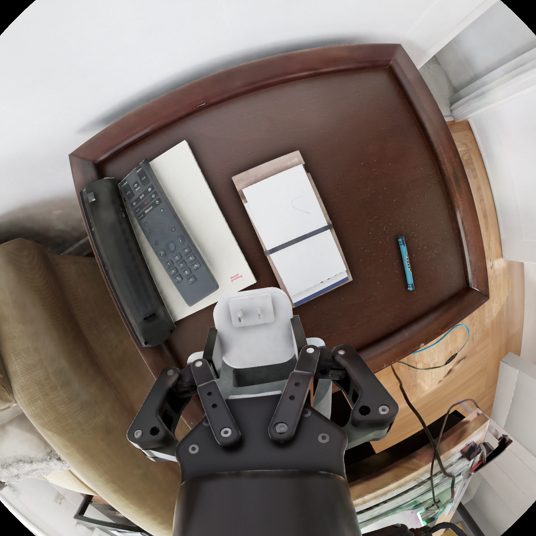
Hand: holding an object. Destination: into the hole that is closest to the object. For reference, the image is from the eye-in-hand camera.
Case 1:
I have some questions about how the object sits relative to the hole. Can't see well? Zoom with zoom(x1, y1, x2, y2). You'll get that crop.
zoom(180, 290, 320, 430)
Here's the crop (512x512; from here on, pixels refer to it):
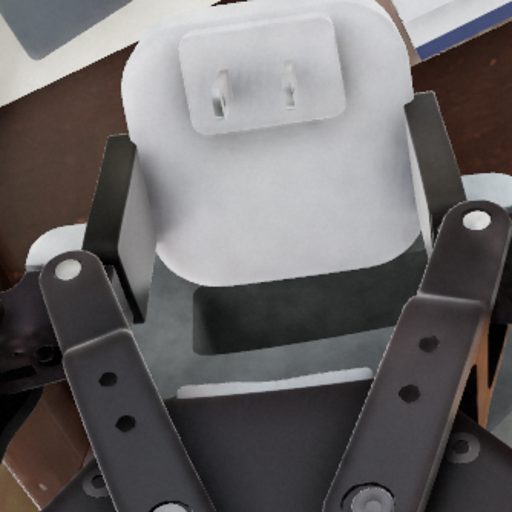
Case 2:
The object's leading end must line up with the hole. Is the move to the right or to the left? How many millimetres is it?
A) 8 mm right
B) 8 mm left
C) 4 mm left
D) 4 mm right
D
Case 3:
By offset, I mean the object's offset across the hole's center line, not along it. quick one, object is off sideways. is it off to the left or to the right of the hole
to the left
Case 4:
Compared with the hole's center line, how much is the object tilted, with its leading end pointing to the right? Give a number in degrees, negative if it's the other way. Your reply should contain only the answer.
-3
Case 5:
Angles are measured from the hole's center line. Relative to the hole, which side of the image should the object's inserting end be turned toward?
Right
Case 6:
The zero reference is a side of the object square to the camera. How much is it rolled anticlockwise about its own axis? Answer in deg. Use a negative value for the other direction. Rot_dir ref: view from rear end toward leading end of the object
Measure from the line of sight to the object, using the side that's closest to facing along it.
-5
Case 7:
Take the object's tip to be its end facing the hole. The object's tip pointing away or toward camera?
toward
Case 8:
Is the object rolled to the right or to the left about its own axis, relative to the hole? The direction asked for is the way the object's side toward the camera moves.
Left
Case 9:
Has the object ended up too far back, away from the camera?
Yes
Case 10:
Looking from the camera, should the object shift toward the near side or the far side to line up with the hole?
Near side
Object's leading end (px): (296, 258)
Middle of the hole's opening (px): (323, 302)
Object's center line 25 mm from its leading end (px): (278, 160)
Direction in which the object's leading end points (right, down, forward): [0.14, 0.98, 0.13]
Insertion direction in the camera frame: [0.15, 0.92, 0.37]
